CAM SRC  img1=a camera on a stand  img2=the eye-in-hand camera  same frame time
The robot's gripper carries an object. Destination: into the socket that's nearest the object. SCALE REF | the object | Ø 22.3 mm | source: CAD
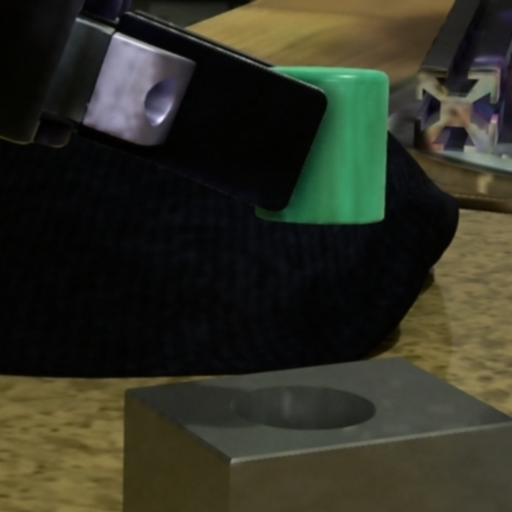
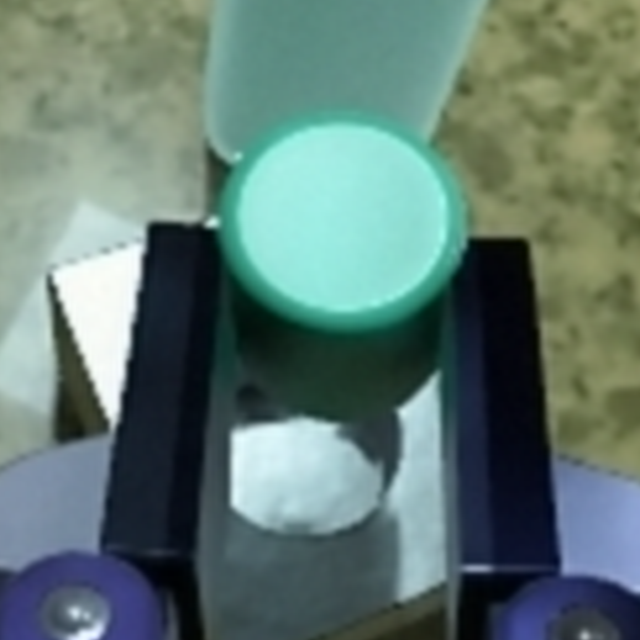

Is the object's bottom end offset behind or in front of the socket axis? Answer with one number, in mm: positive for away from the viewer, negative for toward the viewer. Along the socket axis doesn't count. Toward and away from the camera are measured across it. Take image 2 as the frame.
1.5
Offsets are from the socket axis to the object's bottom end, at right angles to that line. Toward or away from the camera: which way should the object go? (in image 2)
Toward the camera
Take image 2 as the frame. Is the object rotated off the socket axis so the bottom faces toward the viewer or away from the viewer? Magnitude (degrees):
2° away
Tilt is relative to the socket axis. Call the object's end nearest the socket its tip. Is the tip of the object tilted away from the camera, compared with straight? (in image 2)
Yes
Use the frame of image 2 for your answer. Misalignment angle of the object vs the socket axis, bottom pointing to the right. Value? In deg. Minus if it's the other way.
8
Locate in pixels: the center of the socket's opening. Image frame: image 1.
[303, 407]
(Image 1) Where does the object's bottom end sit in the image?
[319, 217]
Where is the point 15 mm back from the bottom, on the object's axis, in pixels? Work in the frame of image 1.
[322, 131]
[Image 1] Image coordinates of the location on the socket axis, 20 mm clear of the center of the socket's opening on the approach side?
[307, 298]
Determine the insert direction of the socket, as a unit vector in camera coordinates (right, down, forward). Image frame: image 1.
[-0.02, 0.95, 0.31]
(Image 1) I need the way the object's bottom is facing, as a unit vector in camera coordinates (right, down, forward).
[-0.03, 0.99, 0.17]
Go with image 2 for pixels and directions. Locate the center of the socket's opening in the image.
[300, 435]
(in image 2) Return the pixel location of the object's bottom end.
[340, 323]
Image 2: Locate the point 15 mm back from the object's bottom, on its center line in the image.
[340, 263]
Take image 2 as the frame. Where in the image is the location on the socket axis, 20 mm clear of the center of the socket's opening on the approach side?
[321, 383]
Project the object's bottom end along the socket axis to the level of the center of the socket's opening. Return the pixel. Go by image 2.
[301, 423]
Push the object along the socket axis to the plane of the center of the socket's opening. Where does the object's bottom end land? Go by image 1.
[312, 407]
